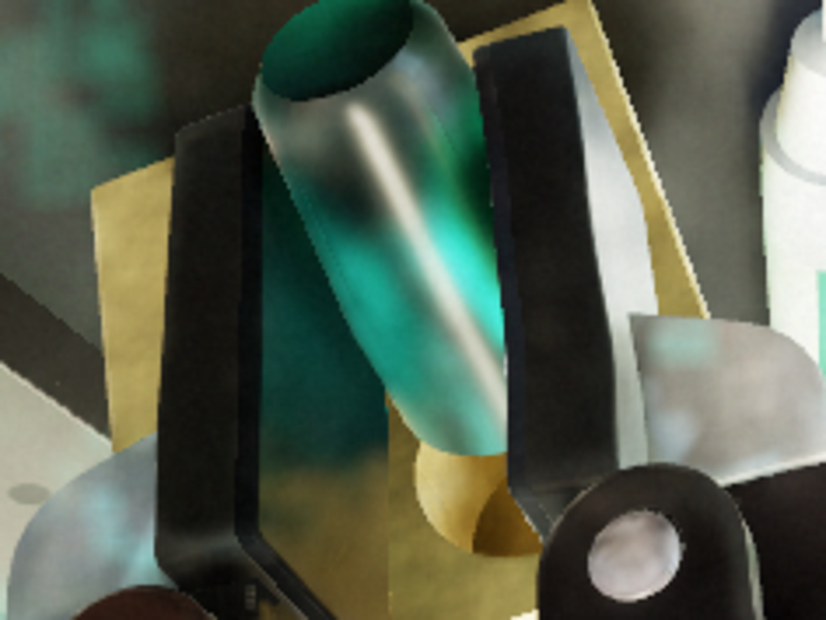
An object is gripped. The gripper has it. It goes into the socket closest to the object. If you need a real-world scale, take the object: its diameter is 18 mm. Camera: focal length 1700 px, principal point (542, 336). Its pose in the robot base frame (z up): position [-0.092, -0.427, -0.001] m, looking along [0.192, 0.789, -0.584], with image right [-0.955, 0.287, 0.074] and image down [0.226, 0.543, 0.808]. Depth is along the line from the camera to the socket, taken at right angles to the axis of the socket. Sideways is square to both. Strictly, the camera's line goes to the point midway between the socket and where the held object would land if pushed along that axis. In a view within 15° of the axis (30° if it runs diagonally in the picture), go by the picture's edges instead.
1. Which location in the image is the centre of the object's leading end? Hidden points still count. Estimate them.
(501, 365)
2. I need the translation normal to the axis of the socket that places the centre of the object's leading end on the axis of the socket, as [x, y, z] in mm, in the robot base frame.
[1.3, 0.0, 2.2]
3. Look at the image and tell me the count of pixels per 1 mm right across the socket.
11.9
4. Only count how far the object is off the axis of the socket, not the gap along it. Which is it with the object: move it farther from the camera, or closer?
Move it closer to the camera, 1.6 mm.
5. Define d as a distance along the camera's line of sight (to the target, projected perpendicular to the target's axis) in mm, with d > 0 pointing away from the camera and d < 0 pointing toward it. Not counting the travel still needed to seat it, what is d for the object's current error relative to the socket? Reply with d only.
1.6
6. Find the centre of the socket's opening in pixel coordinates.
(524, 453)
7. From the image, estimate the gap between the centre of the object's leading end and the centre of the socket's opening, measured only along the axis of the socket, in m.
0.0100
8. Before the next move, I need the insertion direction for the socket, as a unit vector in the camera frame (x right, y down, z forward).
[0.29, 0.54, 0.79]
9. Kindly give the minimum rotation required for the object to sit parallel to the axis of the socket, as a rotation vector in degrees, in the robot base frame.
[-7, 0, -2]
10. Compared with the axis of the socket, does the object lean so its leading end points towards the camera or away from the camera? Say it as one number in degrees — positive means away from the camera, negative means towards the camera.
-7
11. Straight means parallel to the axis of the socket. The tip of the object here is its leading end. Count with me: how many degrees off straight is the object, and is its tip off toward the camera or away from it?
7 degrees, toward the camera.
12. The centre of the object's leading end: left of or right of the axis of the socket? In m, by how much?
0.0021 m right
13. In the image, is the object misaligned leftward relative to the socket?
No
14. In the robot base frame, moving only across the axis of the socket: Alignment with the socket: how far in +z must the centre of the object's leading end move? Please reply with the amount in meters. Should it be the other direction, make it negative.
0.0022
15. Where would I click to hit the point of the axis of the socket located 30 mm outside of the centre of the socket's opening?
(398, 244)
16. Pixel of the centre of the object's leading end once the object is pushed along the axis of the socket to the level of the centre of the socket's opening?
(537, 428)
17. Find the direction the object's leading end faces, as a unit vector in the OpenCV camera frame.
[0.33, 0.63, 0.70]
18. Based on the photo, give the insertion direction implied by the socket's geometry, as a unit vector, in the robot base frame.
[0.00, 1.00, 0.00]
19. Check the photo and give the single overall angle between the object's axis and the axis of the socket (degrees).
7
